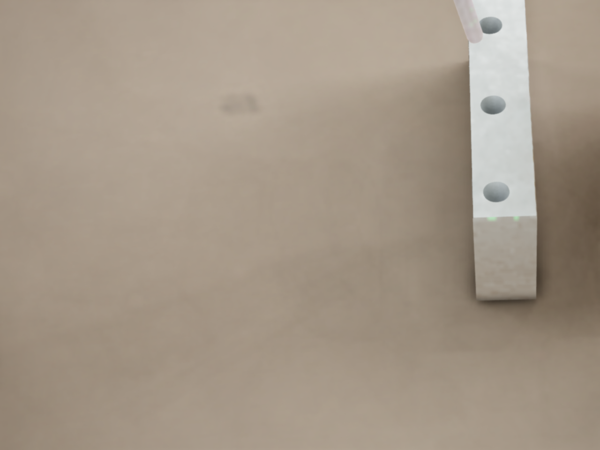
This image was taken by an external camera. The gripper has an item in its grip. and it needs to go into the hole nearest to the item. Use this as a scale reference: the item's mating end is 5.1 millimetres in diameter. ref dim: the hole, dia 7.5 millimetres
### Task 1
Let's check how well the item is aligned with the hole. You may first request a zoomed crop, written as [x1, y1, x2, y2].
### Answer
[400, 0, 570, 170]
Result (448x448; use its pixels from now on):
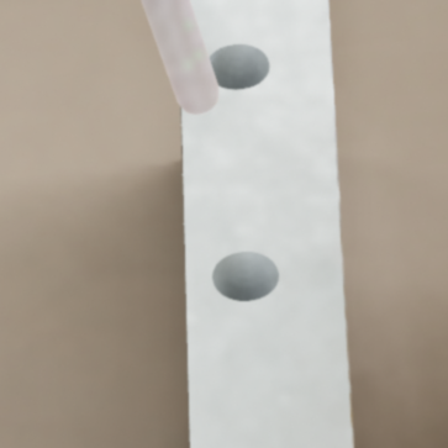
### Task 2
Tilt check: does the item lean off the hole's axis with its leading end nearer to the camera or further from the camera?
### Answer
nearer
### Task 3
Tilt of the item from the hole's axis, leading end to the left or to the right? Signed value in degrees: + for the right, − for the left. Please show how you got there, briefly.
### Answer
Leading end at (202, 107)
10 mm back along its center line: (179, 39)
If it were straight, that would be at (200, 42)
The difference has a component of 21.1 px to the left
At about 9.23 px/mm, that's 21.1 / 9.23 = 2.3 mm
Its top leans asin(2.3 / 10) = 13° that way, so its leading end points to the right
Answer: +13
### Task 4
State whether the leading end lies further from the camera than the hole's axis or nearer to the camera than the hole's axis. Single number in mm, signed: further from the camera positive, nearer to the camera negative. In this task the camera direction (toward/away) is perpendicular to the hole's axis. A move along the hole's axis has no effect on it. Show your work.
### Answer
Leading end at (202, 107), hole at (245, 276)
Gap along the axis ≈ 19.8 mm
Pushed straight in, it lands at (206, 227)
Its miss has a component of 49.8 px further from the camera
Scale that way ≈ 6.51 px/mm
Offset = 49.8 / 6.51 = 7.6 mm
Answer: +7.6
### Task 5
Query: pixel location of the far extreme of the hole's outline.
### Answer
(244, 251)
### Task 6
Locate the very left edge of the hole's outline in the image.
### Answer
(212, 277)
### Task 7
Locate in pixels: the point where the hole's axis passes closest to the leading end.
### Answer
(242, 155)
